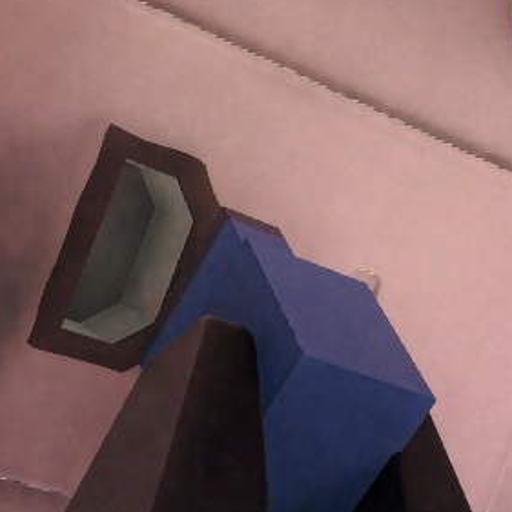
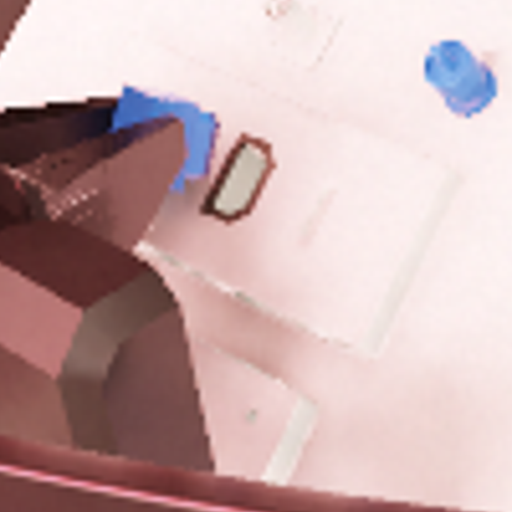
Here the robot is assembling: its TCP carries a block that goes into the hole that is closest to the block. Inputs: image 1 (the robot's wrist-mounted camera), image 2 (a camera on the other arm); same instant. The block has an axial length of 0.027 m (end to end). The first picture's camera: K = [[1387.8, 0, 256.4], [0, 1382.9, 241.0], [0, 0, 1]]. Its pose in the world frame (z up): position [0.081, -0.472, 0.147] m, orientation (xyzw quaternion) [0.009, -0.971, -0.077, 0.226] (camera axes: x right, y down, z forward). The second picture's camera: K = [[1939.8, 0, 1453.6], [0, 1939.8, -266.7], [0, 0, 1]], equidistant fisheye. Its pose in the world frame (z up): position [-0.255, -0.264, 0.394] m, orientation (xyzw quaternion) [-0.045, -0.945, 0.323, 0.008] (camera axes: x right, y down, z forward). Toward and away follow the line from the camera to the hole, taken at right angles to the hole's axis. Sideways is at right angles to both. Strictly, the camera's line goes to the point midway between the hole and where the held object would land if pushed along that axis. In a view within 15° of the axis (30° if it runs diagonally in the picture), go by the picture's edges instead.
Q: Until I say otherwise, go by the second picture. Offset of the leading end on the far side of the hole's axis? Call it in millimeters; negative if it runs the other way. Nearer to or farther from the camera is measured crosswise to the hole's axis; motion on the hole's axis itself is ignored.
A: -0.5

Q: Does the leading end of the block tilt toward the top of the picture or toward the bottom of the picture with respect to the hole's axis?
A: Up

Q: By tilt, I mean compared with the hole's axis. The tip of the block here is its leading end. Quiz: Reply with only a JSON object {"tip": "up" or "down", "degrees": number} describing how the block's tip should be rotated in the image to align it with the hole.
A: {"tip": "down", "degrees": 22}
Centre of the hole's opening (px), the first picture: (135, 258)
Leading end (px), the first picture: (215, 294)
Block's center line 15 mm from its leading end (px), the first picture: (258, 391)
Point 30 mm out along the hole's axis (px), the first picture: (265, 317)
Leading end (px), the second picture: (203, 145)
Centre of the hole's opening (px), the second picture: (241, 180)
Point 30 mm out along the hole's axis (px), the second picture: (178, 123)
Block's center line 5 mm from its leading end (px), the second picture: (190, 143)
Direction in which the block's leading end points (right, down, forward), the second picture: [0.12, 0.27, 0.95]
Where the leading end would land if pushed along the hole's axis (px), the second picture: (242, 180)
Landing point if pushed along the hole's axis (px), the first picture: (140, 260)
